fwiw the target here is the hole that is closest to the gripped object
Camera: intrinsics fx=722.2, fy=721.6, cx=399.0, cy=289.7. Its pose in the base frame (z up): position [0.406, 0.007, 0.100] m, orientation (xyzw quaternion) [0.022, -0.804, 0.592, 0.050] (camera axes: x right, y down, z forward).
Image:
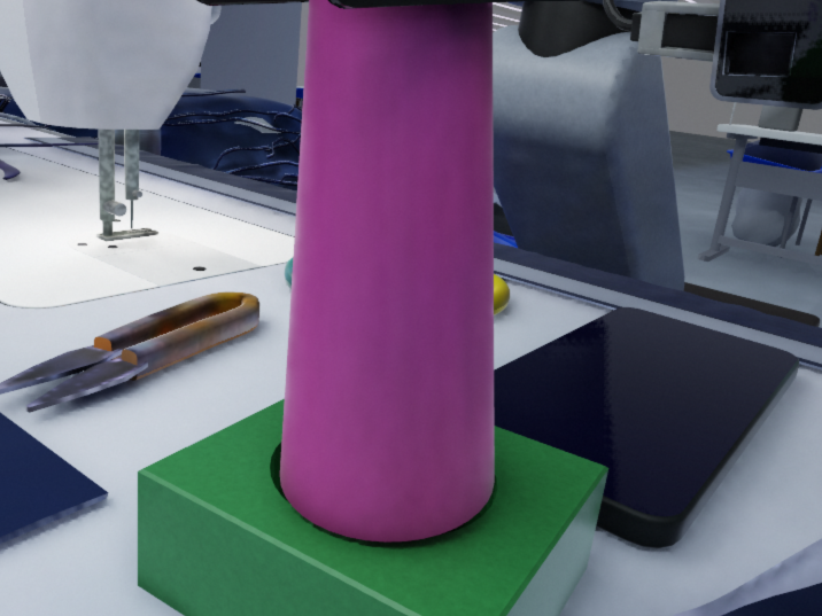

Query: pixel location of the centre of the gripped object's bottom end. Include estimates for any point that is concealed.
(387, 469)
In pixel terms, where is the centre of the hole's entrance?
(384, 467)
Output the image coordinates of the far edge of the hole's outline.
(390, 416)
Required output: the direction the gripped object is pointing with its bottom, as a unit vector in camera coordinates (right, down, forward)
[-0.03, 0.93, 0.36]
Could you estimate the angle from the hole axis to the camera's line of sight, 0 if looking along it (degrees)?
59
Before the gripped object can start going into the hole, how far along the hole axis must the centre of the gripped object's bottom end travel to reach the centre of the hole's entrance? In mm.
2.8 mm
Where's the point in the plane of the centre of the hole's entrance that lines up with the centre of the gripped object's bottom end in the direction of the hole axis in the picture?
(385, 482)
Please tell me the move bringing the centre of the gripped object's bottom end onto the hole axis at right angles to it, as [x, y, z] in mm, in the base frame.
[0.2, -5.1, 0.0]
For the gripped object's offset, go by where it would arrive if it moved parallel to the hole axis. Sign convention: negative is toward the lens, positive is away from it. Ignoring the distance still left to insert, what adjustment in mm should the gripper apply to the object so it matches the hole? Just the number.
5.1
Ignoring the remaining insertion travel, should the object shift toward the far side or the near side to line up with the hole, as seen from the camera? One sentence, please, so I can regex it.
It should shift toward the far side.
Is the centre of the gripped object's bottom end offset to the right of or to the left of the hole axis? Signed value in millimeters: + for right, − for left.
0.6
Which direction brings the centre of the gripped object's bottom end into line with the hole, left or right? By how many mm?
0.6 mm left
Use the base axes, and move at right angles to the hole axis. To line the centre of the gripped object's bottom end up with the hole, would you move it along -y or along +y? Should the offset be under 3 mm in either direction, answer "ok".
-y
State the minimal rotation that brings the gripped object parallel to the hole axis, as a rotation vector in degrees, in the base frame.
[4, -4, 0]
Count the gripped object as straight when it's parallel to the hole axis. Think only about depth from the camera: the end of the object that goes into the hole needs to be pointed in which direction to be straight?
Toward the camera
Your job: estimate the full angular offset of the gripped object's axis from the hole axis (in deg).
6
